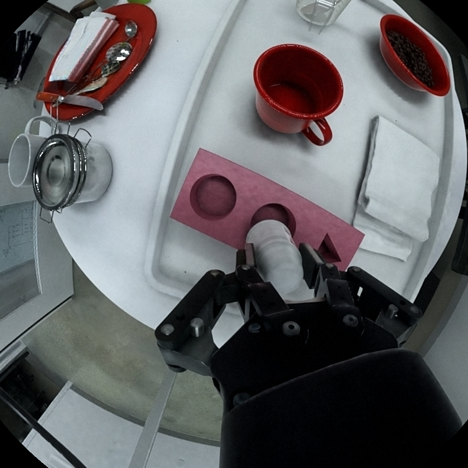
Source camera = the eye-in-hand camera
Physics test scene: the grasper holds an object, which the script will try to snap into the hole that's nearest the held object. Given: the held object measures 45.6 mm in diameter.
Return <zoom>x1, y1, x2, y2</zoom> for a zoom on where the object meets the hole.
<zoom>190, 150, 320, 280</zoom>
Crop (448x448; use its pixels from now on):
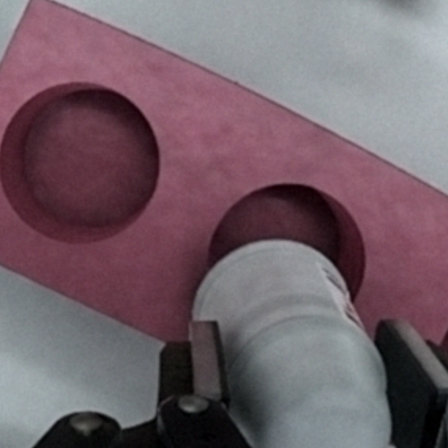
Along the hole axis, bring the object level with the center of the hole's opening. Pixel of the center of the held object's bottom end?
(267, 306)
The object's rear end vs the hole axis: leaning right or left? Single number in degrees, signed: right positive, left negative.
+2.3
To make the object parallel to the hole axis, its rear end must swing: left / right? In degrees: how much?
2.3° left
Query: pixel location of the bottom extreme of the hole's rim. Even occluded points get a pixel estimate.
(284, 340)
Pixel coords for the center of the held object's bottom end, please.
(271, 315)
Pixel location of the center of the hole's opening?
(287, 263)
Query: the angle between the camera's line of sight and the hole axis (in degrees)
13.6
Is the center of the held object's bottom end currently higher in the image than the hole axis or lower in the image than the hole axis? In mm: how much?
13 mm lower
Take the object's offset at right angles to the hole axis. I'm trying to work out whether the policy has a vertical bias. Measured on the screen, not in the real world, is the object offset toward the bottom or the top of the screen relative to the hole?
Bottom
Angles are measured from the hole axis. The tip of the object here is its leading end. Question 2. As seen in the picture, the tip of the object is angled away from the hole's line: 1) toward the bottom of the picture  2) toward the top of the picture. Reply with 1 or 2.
2
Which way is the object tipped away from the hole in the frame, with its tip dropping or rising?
rising
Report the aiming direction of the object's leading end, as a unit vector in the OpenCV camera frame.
[0.01, -0.33, 0.94]
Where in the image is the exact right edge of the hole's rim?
(365, 264)
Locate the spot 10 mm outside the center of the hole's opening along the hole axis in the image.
(292, 270)
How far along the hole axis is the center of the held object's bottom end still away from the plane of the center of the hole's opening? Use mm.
Hard to tell from nearly end-on: probably 0 to 19 mm. A look from the side would help.
